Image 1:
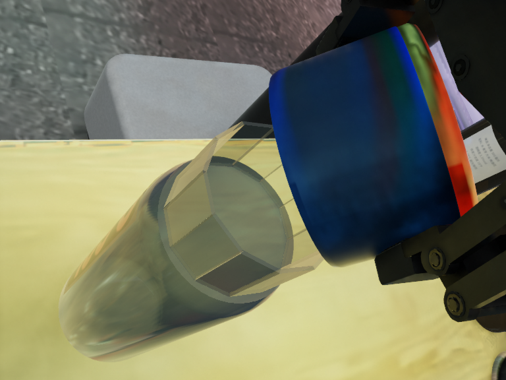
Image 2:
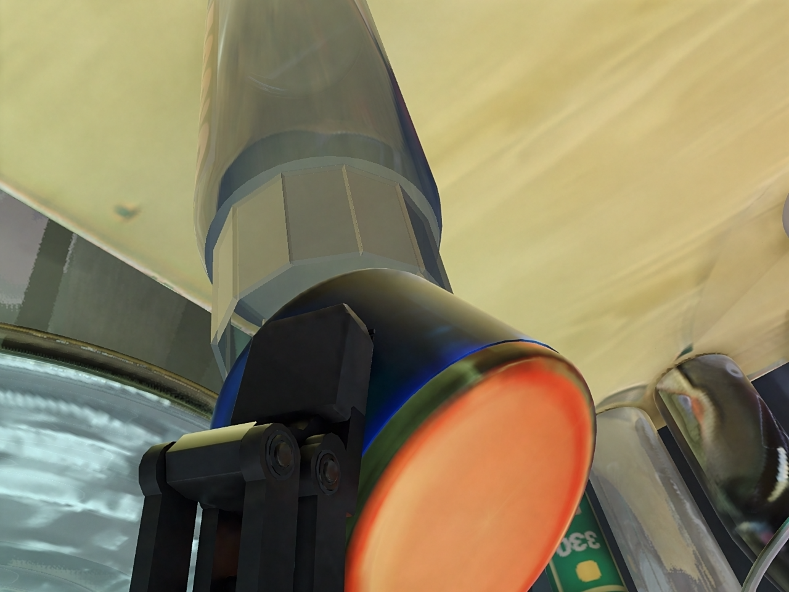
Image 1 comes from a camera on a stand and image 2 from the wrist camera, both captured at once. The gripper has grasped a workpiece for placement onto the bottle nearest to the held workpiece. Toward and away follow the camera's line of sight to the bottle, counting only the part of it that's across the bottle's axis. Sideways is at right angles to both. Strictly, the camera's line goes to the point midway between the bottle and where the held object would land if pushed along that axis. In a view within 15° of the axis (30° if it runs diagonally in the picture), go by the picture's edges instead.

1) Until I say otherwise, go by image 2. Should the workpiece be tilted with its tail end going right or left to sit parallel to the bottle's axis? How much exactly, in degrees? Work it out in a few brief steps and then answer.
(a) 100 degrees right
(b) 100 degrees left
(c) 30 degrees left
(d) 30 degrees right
Leading end at (347, 409)
30 mm back along its center line: (444, 485)
If it were straight, that would be at (368, 545)
The difference has a component of 83.0 px right
At about 5.61 px/mm, that's 83.0 / 5.61 = 14.8 mm
Its tail end leans asin(14.8 / 30) = 30° that way, so its leading end points left
Answer: c

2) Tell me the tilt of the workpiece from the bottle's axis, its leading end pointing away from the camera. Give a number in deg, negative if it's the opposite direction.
15

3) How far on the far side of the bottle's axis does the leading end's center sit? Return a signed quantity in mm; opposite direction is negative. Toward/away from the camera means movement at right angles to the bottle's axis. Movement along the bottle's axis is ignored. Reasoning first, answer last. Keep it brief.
Image 2: leading end at (347, 409), bottle at (339, 346)
Image 1: leading end at (309, 169), bottle at (277, 192)
Let g be the gap along the axis, d the offset away from image 2's camera, and s the offset to the right in image 2
s ≈ -0.4 mm
In image 2 it looks 13.3 mm out along the axis: 0.75 g + 0.67 d = 13.3
In image 1 it looks 12.4 mm out along the axis: 0.7 g - 0.6 d + 0.39 s = 12.4
Solving: g = 17.8 mm, d = -0.1 mm
Answer: -0.1

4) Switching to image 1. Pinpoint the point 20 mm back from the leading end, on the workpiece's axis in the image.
(372, 148)

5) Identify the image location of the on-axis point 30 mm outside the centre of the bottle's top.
(336, 151)

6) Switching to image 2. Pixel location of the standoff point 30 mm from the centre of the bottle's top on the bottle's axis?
(357, 459)

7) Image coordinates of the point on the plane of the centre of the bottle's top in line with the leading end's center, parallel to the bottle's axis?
(338, 346)

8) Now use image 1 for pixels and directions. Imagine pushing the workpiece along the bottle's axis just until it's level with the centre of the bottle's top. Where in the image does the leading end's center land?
(276, 192)

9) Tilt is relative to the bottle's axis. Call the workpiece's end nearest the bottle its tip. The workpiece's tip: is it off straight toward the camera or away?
Toward, by 29°.
